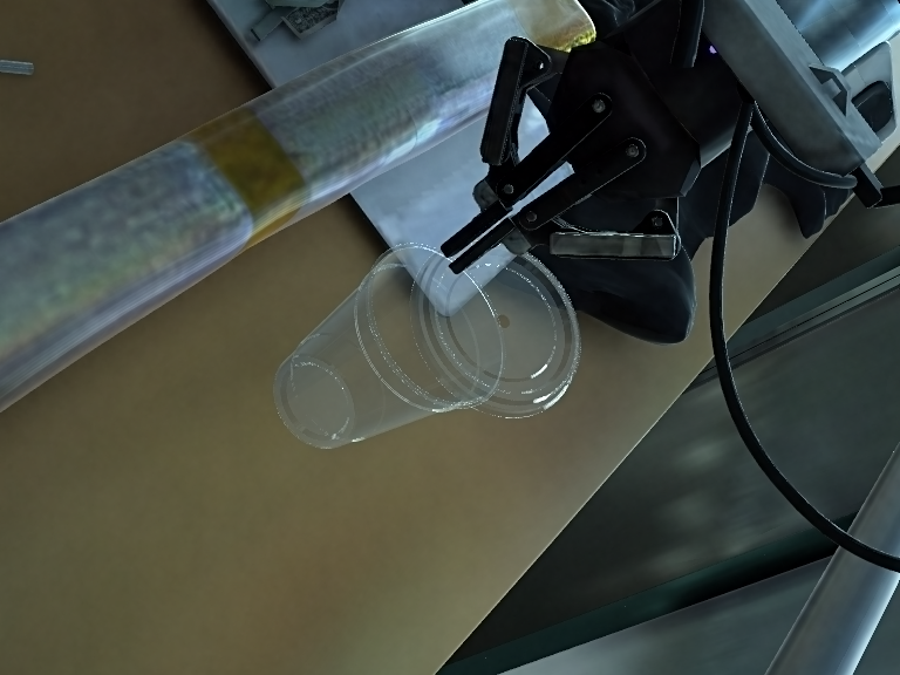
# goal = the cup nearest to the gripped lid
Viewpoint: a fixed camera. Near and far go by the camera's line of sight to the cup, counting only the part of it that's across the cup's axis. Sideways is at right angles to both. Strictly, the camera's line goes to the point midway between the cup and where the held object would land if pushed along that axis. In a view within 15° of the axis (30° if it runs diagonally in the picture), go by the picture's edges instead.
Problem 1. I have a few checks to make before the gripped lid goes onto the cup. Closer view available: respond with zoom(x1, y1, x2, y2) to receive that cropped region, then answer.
zoom(290, 160, 660, 530)
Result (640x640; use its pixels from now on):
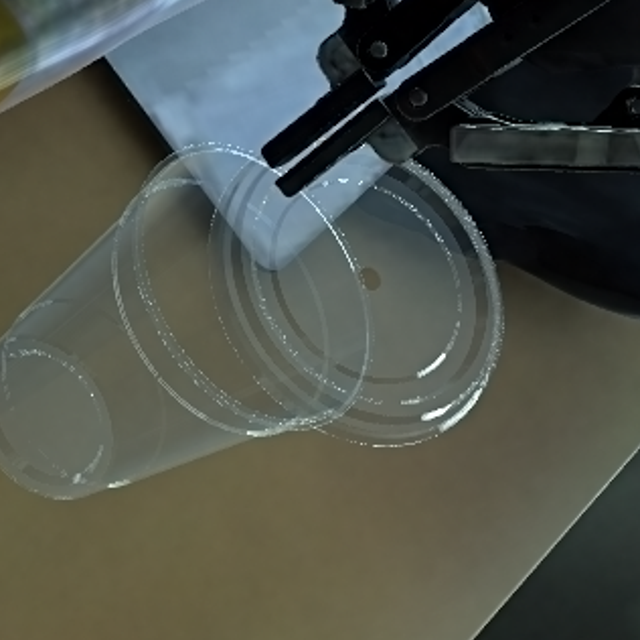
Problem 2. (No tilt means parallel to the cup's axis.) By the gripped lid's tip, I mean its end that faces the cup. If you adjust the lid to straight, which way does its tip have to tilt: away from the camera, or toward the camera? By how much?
Toward the camera, 13 degrees
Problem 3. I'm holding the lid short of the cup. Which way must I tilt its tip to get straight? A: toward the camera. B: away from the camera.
A
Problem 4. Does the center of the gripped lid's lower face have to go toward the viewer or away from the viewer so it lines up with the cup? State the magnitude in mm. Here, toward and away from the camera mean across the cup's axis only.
Toward, 6 mm
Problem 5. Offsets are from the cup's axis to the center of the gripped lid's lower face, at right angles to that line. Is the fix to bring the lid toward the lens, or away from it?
Toward the lens, 6 mm.
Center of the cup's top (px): [258, 283]
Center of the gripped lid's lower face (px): [356, 288]
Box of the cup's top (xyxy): [134, 143, 374, 429]
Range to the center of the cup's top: 71.1 cm
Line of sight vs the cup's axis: 49°
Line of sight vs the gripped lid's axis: 38°
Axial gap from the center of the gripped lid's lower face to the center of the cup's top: 26 mm
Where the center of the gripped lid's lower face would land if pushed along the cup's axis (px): [298, 323]
